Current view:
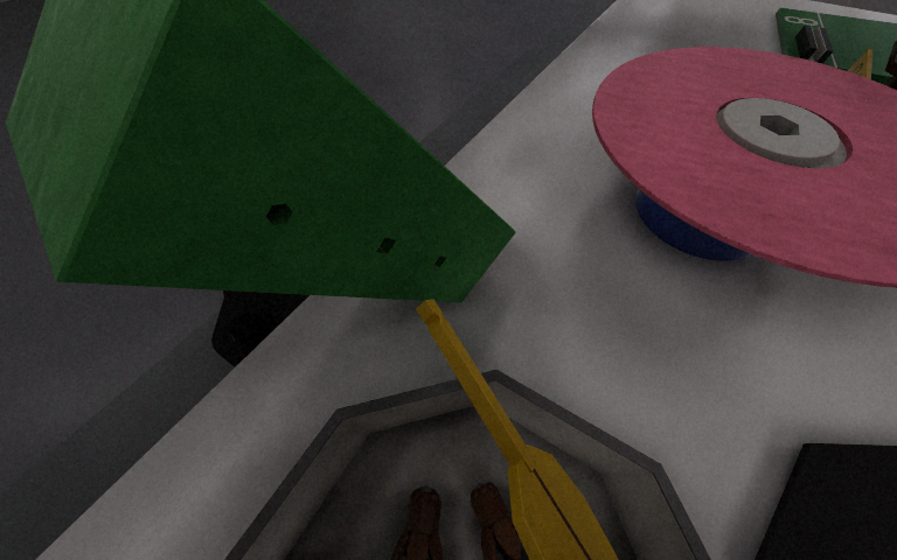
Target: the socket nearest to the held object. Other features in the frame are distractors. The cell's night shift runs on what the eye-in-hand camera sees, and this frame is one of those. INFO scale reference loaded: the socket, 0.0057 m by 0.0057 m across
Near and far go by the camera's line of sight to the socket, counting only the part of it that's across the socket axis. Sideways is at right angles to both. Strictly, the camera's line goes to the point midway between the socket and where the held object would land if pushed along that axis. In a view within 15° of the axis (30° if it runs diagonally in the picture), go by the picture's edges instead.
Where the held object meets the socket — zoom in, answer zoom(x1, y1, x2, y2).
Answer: zoom(320, 180, 550, 410)
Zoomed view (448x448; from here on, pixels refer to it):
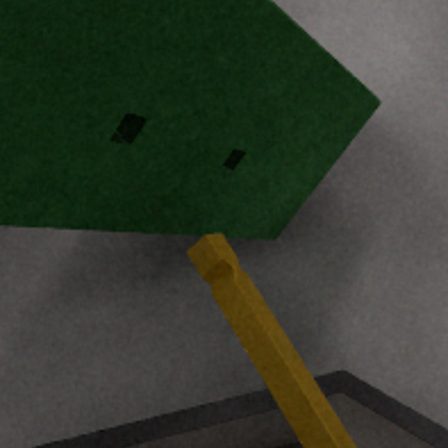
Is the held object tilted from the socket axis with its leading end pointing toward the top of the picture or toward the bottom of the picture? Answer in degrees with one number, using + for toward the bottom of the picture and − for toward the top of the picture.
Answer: -13
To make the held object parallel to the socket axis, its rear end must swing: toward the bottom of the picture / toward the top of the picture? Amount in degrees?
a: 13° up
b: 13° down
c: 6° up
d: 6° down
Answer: a
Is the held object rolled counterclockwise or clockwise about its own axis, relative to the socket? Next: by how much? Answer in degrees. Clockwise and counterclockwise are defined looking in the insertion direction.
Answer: Can't tell exactly from this view: probably between 17° clockwise and 13° counterclockwise. A closer look or another angle would help.
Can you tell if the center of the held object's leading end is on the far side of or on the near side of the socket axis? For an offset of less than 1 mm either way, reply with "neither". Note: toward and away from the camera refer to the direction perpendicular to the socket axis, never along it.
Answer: far side
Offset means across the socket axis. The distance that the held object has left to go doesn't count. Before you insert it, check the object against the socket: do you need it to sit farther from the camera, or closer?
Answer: Closer
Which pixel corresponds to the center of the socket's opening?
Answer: (128, 129)
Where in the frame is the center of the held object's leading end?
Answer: (203, 241)
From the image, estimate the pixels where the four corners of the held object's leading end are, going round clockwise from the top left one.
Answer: (184, 251), (205, 233), (222, 232), (202, 250)
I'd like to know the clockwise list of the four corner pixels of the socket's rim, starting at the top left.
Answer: (127, 112), (148, 119), (130, 145), (108, 140)
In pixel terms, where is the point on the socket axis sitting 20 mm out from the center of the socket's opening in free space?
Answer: (207, 204)
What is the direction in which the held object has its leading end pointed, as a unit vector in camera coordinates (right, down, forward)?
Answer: [-0.52, -0.79, 0.32]
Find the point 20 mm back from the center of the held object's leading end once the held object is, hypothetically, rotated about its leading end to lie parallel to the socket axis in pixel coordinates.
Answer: (291, 328)
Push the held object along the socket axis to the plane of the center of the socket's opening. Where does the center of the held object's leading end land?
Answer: (125, 164)
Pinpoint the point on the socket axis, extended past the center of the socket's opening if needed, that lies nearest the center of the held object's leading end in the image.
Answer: (212, 208)
